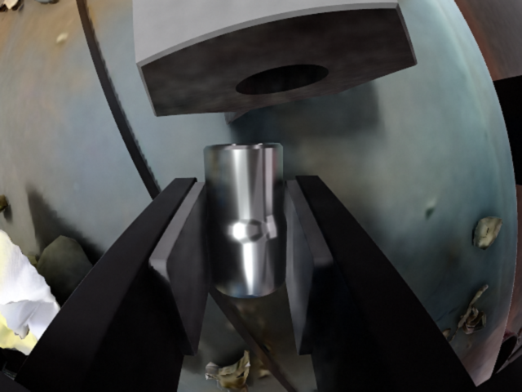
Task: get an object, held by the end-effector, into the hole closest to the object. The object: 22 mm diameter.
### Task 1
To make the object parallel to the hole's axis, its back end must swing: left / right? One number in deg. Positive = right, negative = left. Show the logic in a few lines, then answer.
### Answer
Leading end at x=242, y=144
30 mm back along its center line: x=247, y=253
If it were straight, that would be at x=265, y=254
The difference has a component of 18.6 px left
At about 3.59 px/mm, that's 18.6 / 3.59 = 5.2 mm
Its back end leans asin(5.2 / 30) = 10° that way, so its leading end points right
Final answer: 10
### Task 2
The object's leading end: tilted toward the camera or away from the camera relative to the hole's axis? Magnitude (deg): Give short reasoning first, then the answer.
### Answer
If it were straight, the object would be seen about 88° from end-on
It's seen about 92° from end-on
Its back end leans 92 - 88 = 4° away from the camera, so its leading end points toward the camera
Final answer: 4° toward
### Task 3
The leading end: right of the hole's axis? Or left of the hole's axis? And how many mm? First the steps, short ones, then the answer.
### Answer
Leading end at x=242, y=144, hole at x=282, y=81
Gap along the axis ≈ 14.0 mm
Pushed straight in, it lands at x=232, y=90
Its miss has a component of 51.3 px left
Scale that way ≈ 3.98 px/mm
Offset = 51.3 / 3.98 = 12.9 mm
Final answer: 12.9 mm left
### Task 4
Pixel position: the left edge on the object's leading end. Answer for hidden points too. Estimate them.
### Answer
x=204, y=145
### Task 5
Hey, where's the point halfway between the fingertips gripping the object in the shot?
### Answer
x=246, y=222
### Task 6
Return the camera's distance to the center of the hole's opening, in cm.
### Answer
6.4 cm
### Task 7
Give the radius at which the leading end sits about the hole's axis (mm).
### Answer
12.9
